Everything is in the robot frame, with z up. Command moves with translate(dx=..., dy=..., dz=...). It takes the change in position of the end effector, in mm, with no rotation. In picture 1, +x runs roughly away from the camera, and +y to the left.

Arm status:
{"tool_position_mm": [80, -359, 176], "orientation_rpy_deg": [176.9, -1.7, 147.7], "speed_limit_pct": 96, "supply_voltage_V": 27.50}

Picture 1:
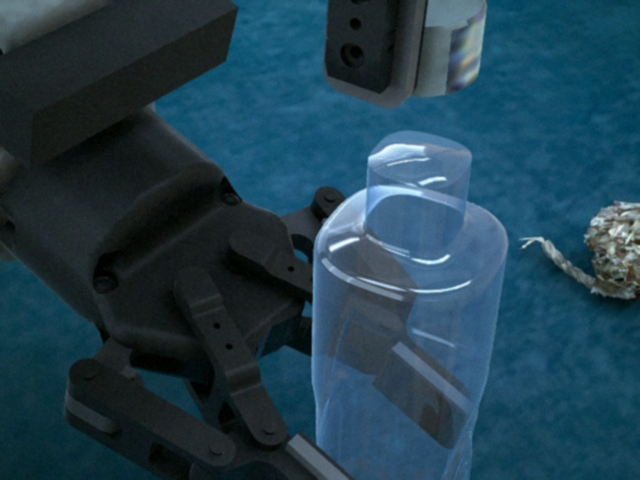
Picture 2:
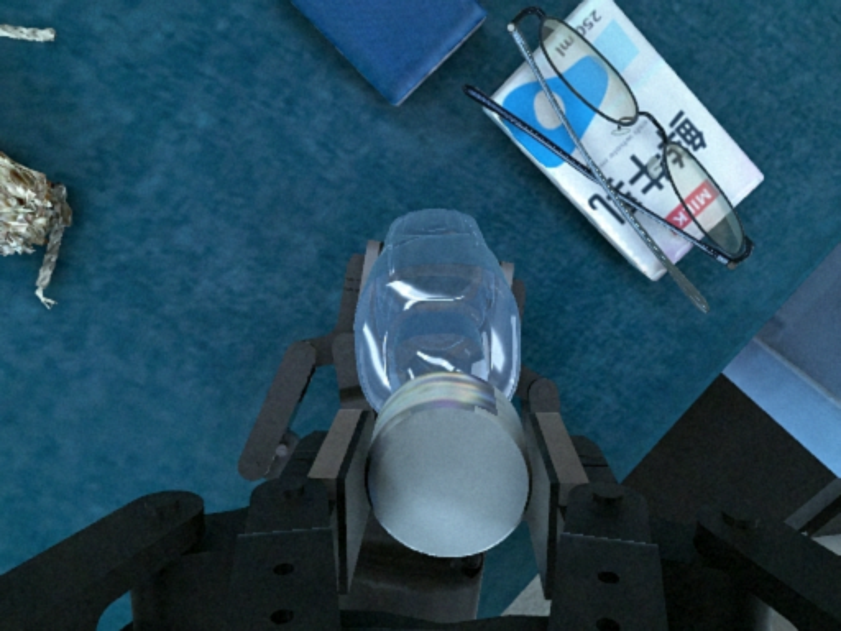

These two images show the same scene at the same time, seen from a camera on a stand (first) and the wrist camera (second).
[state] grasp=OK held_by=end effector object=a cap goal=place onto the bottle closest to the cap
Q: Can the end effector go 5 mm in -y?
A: translate(dx=0, dy=-5, dz=0)
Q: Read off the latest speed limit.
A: 96%
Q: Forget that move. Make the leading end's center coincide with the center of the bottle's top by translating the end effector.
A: translate(dx=0, dy=-4, dz=-28)
